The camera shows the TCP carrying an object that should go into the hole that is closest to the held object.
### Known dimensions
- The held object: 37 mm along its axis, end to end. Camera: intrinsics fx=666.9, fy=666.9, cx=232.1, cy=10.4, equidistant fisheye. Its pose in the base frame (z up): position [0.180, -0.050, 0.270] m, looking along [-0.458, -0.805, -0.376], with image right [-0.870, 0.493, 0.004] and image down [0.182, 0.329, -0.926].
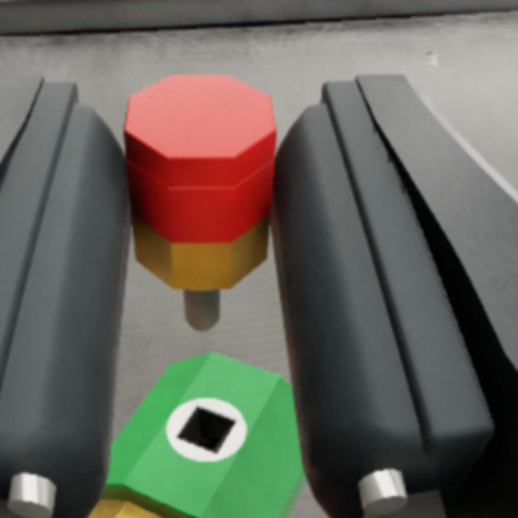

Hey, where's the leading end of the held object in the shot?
[202, 323]
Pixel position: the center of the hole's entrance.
[206, 429]
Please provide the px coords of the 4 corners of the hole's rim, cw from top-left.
[197, 407], [233, 421], [215, 451], [178, 436]
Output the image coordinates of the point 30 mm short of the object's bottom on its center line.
[200, 162]
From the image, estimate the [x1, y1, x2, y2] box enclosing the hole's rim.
[178, 407, 233, 451]
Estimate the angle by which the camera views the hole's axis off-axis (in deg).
32 degrees
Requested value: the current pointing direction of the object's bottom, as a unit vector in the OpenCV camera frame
[-0.02, 0.90, 0.43]
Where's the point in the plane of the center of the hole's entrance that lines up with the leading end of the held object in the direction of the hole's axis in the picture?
[206, 415]
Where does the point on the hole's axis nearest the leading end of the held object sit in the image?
[202, 338]
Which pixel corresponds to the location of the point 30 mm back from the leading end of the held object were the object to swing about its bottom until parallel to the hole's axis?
[196, 152]
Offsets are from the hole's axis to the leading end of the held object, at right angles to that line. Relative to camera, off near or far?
Far
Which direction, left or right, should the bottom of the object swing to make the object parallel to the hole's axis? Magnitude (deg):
right, 1 degree
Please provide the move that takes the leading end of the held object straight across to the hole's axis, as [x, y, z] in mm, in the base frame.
[1.3, 2.6, 0.0]
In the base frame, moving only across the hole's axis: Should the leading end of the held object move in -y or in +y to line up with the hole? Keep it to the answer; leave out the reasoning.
+y
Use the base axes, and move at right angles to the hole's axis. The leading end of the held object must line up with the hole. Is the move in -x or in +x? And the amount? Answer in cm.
+x, 0.13 cm
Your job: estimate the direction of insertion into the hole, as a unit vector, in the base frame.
[0.00, 0.00, -1.00]
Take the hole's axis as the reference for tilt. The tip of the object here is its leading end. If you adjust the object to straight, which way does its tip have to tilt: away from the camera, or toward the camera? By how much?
Toward the camera, 4 degrees
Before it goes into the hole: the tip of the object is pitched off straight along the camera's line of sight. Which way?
Away from the lens
